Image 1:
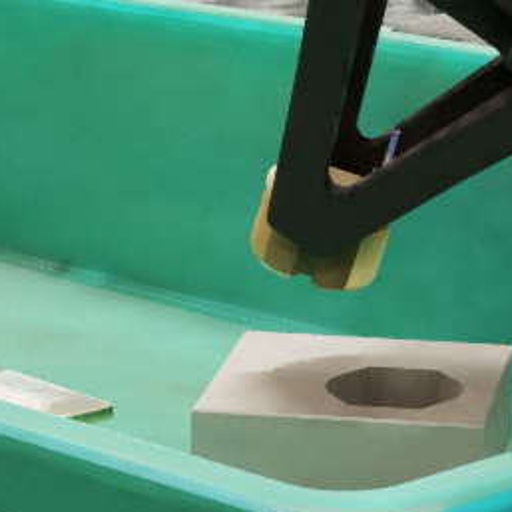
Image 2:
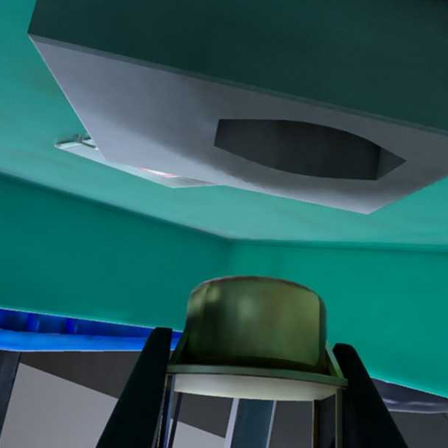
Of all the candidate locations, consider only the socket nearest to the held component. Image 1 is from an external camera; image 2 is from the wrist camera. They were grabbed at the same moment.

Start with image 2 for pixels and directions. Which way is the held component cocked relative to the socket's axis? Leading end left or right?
Left
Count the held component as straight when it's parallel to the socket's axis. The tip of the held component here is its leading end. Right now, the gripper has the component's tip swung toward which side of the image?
Left
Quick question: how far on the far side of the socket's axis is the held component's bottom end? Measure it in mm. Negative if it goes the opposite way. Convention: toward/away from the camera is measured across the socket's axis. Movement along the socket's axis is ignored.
18
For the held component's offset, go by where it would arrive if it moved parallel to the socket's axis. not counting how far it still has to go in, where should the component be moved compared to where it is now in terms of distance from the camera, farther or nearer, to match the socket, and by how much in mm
nearer, 18 mm
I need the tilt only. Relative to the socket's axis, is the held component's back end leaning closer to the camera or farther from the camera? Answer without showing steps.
Closer
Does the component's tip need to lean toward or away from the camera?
It needs to lean toward the camera.
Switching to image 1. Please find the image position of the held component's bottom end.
[309, 268]
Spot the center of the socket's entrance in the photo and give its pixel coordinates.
[394, 387]
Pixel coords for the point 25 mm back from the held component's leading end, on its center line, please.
[344, 157]
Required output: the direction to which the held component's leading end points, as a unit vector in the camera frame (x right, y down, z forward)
[-0.27, 0.89, 0.37]
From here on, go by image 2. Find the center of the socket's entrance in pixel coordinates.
[305, 152]
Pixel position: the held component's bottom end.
[257, 293]
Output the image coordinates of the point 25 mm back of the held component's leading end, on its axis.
[247, 434]
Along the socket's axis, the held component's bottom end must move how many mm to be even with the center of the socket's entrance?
24 mm
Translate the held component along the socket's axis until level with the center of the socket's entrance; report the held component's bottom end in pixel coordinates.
[278, 175]
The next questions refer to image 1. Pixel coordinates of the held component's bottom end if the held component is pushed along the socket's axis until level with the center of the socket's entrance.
[307, 380]
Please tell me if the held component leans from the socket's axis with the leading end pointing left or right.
Left
